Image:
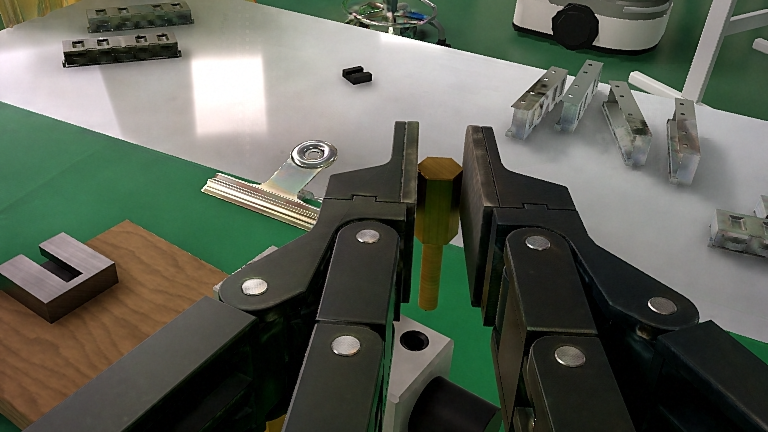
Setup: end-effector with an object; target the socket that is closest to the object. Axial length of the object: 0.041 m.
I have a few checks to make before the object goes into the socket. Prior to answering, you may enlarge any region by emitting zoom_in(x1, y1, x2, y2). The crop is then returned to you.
zoom_in(330, 180, 540, 390)
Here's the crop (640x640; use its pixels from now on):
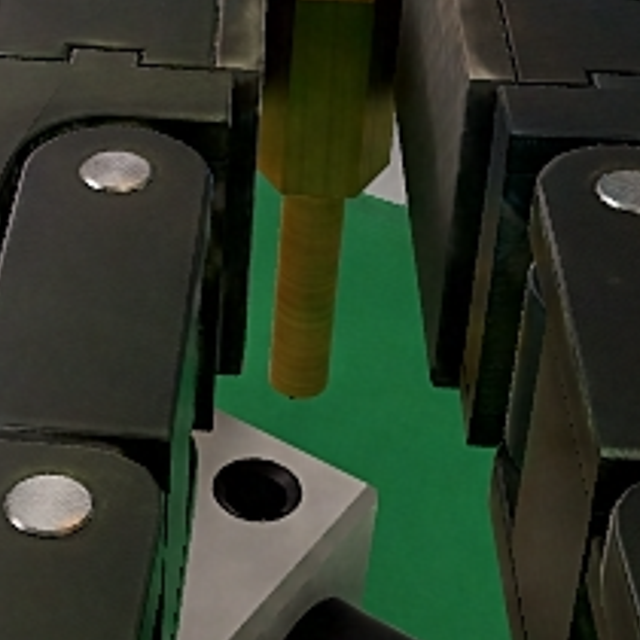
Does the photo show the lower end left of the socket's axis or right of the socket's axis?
Right
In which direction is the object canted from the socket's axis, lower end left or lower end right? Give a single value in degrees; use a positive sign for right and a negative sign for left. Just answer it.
1.4
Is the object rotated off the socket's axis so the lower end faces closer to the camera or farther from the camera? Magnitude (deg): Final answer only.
0.9° closer
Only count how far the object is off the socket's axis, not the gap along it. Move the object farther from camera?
Yes
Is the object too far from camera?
No
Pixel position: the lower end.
[297, 386]
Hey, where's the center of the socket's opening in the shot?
[257, 489]
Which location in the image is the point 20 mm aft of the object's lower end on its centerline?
[314, 192]
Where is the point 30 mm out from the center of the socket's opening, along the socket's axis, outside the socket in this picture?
[286, 221]
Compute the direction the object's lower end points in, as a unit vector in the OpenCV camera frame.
[-0.03, 0.83, 0.56]
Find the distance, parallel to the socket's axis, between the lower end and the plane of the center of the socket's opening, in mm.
14.8 mm
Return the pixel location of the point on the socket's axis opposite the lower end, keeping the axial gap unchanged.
[270, 363]
